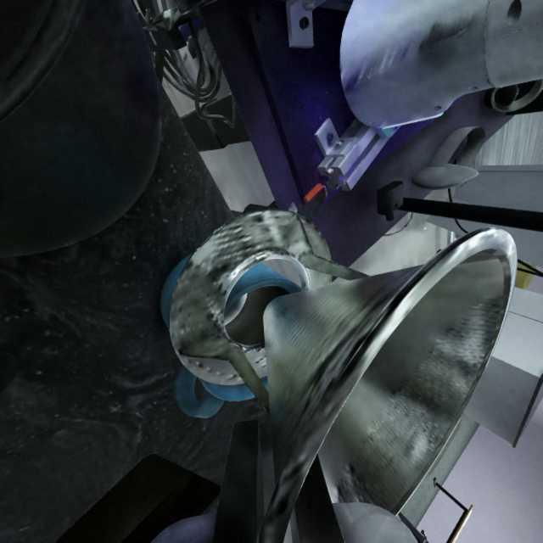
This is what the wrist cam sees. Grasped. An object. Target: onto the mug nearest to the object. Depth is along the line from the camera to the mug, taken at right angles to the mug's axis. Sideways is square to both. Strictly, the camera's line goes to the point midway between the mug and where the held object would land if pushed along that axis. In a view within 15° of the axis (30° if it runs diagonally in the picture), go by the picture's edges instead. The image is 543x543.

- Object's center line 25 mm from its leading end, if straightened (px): [295, 324]
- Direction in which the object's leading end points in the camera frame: [-0.57, -0.32, 0.76]
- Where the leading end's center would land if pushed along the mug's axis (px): [256, 296]

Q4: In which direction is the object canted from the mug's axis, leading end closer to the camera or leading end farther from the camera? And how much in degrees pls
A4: 1° closer
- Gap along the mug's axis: 8.5 mm
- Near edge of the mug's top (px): [219, 309]
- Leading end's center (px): [265, 302]

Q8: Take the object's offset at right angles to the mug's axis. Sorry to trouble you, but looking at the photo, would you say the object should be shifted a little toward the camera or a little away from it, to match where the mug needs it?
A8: away

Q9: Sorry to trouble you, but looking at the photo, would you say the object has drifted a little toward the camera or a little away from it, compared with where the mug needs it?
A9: toward
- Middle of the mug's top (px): [263, 342]
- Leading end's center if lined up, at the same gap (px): [271, 350]
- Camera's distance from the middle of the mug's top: 16.3 cm
